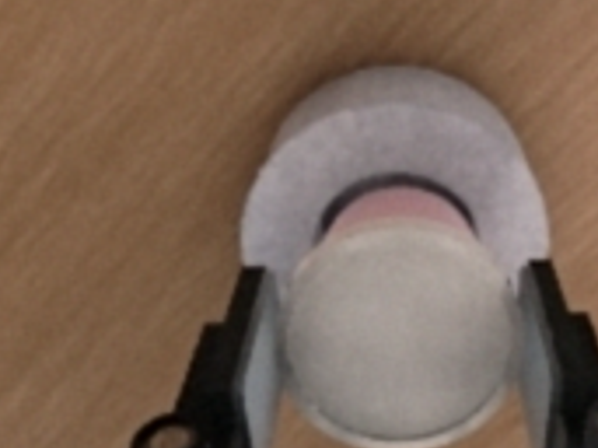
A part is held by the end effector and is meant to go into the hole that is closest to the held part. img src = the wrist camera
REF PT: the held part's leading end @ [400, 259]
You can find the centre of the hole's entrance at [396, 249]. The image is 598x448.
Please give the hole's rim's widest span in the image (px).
168
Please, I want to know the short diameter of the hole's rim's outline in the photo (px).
147
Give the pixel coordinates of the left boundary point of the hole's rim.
[312, 250]
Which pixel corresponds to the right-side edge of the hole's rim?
[480, 249]
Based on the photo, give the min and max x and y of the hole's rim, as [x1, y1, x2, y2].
[312, 172, 480, 320]
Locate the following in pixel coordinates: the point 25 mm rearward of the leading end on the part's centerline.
[400, 297]
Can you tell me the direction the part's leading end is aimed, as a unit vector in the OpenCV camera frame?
[-0.06, -0.29, 0.95]
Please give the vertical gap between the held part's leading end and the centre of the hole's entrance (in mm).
6.2
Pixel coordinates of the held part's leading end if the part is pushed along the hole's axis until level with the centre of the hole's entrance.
[400, 249]
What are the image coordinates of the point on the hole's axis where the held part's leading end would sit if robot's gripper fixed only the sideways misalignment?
[396, 260]
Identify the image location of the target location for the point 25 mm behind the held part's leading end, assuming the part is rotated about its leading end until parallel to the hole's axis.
[400, 307]
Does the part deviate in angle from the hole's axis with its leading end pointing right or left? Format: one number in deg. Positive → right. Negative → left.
0
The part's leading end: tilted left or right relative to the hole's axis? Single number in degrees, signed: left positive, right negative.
0
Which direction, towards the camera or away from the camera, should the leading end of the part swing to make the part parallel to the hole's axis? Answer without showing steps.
Towards
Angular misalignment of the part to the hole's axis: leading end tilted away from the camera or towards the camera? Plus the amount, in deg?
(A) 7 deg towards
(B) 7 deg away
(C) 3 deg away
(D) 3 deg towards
B
